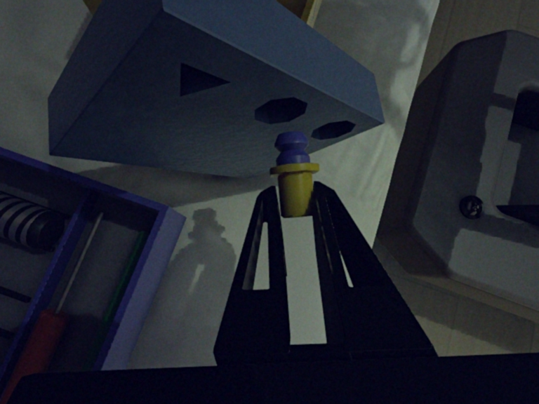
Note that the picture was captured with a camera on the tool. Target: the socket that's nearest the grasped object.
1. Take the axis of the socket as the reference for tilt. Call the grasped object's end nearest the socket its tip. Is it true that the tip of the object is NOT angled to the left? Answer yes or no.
yes

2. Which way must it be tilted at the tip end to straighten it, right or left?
left

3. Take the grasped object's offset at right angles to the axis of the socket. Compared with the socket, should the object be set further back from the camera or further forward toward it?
Further forward

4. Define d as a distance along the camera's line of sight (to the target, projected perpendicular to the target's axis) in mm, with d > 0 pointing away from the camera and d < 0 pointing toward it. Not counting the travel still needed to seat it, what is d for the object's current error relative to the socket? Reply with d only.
7

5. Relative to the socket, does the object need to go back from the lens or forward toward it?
Forward toward the lens, 7 mm.

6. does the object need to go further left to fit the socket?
yes

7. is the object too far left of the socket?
no

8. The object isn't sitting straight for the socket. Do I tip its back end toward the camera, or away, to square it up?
Toward
